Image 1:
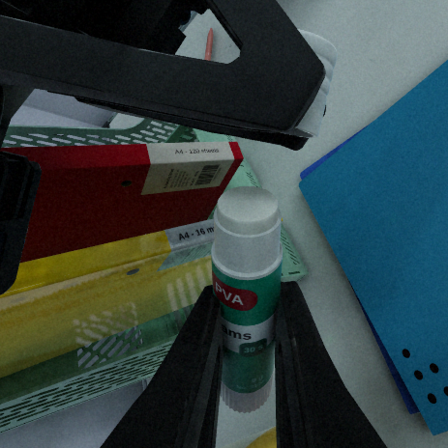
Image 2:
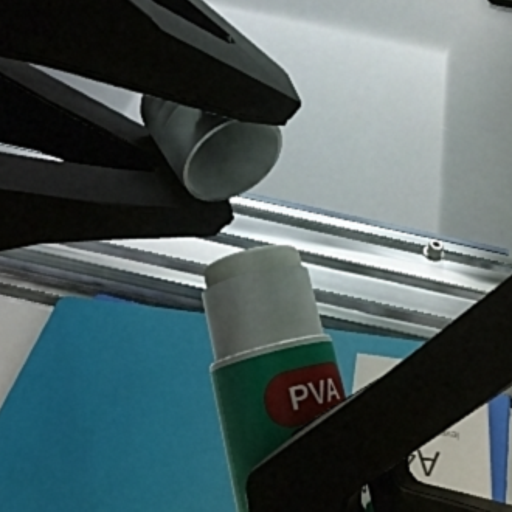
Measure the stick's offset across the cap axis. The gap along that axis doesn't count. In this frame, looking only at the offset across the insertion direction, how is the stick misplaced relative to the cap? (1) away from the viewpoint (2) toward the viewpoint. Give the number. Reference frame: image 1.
1
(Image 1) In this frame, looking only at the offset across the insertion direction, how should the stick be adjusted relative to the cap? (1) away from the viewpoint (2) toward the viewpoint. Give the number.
2
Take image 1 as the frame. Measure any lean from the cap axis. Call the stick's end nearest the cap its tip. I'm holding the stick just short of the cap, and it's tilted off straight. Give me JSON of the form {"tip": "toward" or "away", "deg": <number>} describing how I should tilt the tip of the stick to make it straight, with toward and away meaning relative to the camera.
{"tip": "away", "deg": 27.5}
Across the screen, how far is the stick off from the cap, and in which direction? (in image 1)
2.2 mm to the left
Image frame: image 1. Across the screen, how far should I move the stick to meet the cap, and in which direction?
2.2 mm to the right
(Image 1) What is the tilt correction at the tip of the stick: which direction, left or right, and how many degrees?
Right, 10.5°
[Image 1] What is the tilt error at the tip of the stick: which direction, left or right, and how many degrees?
Left, 10.5°
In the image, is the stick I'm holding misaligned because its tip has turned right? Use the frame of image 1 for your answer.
No
